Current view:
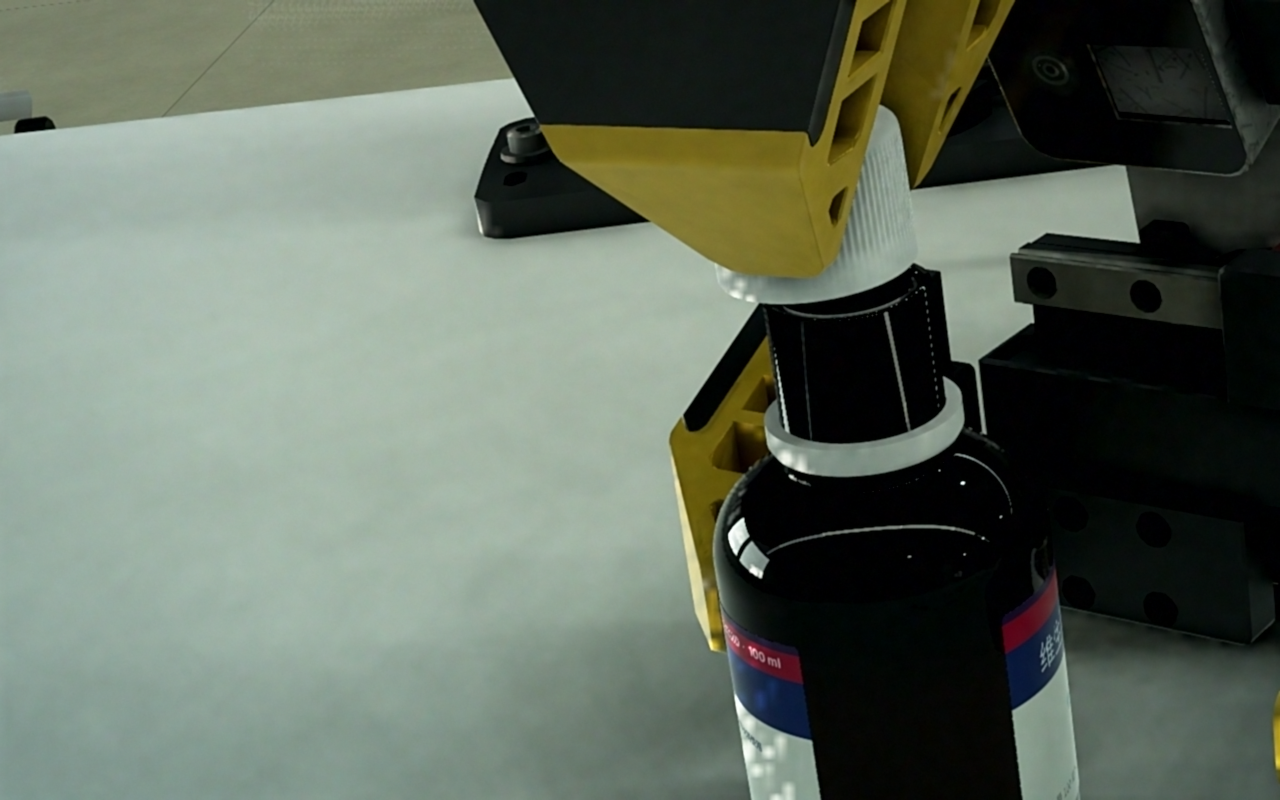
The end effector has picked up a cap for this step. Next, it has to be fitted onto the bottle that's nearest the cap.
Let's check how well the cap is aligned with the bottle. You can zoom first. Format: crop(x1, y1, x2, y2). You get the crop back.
crop(650, 160, 1020, 530)
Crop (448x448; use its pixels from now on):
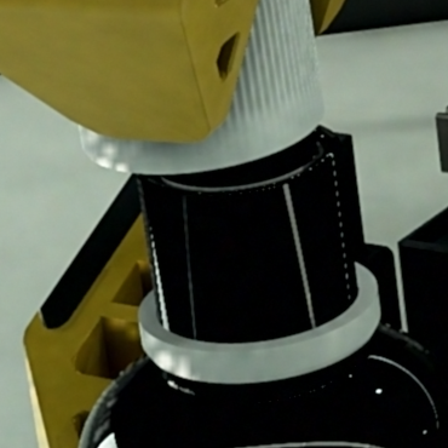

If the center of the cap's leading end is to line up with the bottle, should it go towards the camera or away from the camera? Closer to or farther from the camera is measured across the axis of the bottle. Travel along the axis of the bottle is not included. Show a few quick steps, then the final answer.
Bottom at (203, 127), bottle at (237, 155)
Gap along the axis ≈ 4.5 mm
Pushed straight on, it lands at (208, 164)
Its miss has a component of 4.5 px towards the camera
Scale that way ≈ 3.22 px/mm
Offset = 4.5 / 3.22 = 1.4 mm
=> away

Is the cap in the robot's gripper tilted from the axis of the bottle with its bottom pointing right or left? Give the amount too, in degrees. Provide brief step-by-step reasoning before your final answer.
Bottom at (203, 127)
10 mm back along its center line: (190, 43)
If it were straight, that would be at (191, 43)
The difference has a component of 1.4 px left
At about 9.04 px/mm, that's 1.4 / 9.04 = 0.2 mm
Its tail end leans asin(0.2 / 10) = 1° that way, so its bottom points right
=> 1° right

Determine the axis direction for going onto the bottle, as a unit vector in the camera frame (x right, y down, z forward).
[0.15, 0.91, 0.39]

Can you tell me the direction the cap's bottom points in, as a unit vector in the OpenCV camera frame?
[0.17, 0.91, 0.38]
